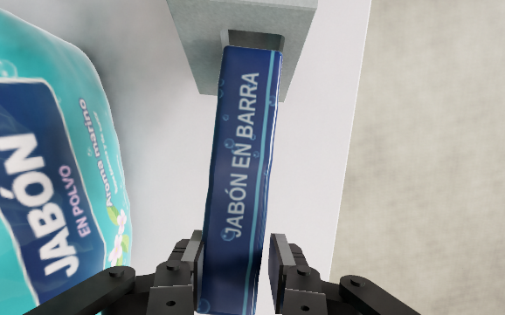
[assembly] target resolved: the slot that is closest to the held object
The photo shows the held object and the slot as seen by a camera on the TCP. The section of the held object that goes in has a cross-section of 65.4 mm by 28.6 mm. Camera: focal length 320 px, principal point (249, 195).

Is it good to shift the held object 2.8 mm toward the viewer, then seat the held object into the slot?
No. That move goes the wrong way. Swing the held object's back end 3 degrees toward the viewer, pivoting on its leading end. Shift the held object 2.8 mm away from the viewer. Then slide it straight in.
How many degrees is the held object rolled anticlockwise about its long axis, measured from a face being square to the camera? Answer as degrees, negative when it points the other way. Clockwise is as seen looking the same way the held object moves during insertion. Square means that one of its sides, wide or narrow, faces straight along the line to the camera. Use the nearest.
0
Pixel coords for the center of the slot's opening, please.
(251, 66)
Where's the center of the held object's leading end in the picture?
(251, 73)
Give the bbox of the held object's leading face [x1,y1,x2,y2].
[223, 41, 283, 94]
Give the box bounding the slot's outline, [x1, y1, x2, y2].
[219, 28, 286, 93]
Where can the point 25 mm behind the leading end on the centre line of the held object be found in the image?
(246, 118)
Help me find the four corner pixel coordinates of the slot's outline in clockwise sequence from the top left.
(219, 28), (286, 35), (273, 93), (227, 88)
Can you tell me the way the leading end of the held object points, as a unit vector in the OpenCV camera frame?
[0.11, -0.99, 0.01]
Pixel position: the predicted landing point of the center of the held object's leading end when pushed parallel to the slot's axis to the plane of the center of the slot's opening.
(252, 64)
